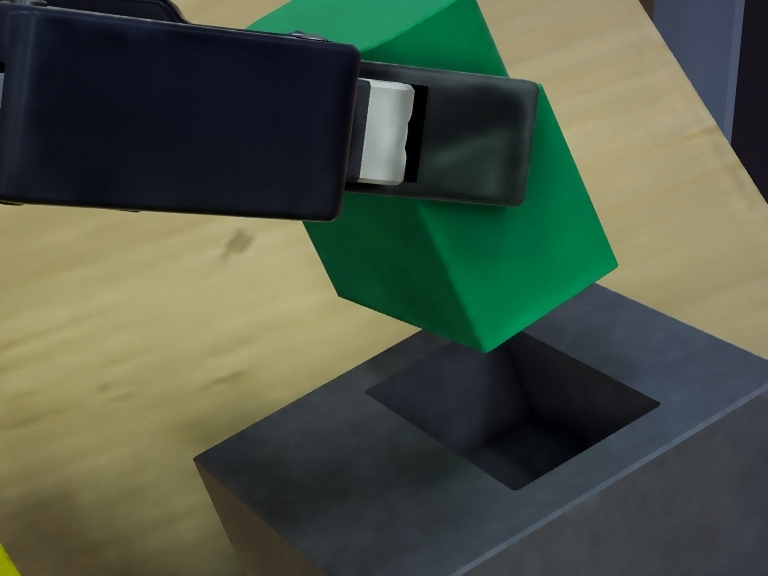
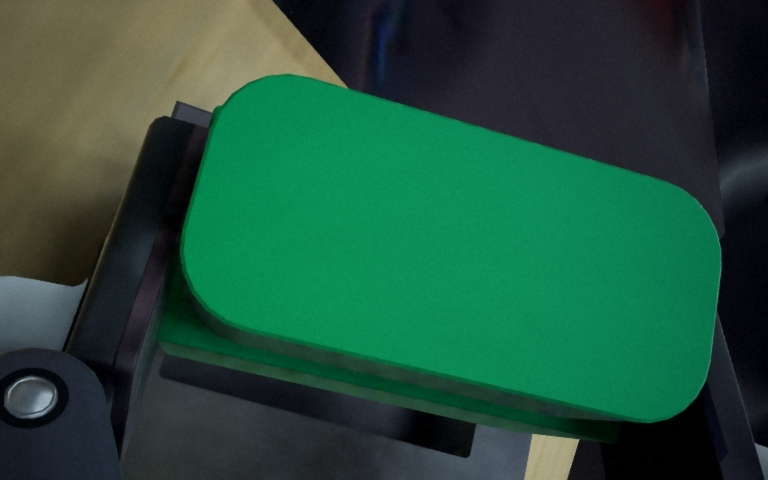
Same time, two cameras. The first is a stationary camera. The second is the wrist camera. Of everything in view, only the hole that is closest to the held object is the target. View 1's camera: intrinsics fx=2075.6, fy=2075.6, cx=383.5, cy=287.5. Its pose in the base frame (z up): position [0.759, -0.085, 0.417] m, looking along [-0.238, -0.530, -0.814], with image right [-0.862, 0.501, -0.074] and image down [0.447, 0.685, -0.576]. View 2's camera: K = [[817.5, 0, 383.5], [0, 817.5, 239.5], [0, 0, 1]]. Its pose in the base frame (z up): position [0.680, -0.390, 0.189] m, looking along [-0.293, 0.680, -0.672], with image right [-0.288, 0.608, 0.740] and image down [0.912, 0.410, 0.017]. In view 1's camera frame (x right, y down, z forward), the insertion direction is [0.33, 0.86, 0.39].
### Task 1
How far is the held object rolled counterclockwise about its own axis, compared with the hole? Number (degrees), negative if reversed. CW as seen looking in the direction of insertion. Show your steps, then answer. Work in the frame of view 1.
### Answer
Across its leading end, its midline runs from (406, 323) to (533, 241)
Matched to the hole, that would run from (404, 322) to (535, 241)
So it's rolled about 2° counterclockwise
=> 2
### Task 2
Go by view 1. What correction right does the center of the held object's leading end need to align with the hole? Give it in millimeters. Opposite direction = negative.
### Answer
-1.7
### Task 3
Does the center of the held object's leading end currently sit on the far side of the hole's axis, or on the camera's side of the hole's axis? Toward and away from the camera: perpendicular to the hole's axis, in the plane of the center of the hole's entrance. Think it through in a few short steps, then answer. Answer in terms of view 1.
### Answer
View 1: leading end at (470, 281), hole at (504, 397)
View 2: leading end at (364, 306), hole at (341, 338)
Let g be the gap along the axis, d the offset away from view 1's camera, and s the offset to the right in view 1
s ≈ 1.7 mm
In view 1 it looks 23.1 mm out along the axis: 0.89 g + 0.46 d = 23.1
In view 2 it looks -3.7 mm across the axis (down is positive): -0.84 d - 0.54 s = -3.7
Solving: g = 24.2 mm, d = 3.3 mm
=> far side
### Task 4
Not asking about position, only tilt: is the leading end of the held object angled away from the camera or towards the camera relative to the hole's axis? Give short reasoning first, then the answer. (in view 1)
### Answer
Leading end at (470, 281)
50 mm back along its center line: (365, 52)
If it were straight, that would be at (383, 48)
The difference has a component of 3.3 px away from the camera
At about 1.61 px/mm, that's 3.3 / 1.61 = 2.0 mm
Its rear end leans asin(2.0 / 50) = 2° that way, so its leading end points towards the camera
=> towards
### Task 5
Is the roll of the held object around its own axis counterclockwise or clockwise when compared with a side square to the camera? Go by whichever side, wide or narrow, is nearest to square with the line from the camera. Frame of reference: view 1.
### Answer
counterclockwise
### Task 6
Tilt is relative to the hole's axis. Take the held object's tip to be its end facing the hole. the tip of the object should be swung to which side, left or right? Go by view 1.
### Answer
left
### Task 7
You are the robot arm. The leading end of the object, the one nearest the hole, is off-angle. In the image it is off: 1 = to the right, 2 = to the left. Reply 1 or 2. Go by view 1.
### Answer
1
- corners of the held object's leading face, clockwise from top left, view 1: (336, 296), (457, 220), (621, 265), (486, 354)
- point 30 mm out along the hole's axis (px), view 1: (455, 265)
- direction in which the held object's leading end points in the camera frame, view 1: [0.40, 0.85, 0.35]
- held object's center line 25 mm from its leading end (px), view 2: (398, 288)
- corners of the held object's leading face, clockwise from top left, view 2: (210, 176), (544, 264), (515, 432), (162, 353)
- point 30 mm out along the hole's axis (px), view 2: (384, 321)
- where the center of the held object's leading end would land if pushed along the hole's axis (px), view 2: (332, 322)
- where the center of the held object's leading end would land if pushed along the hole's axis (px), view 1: (509, 387)
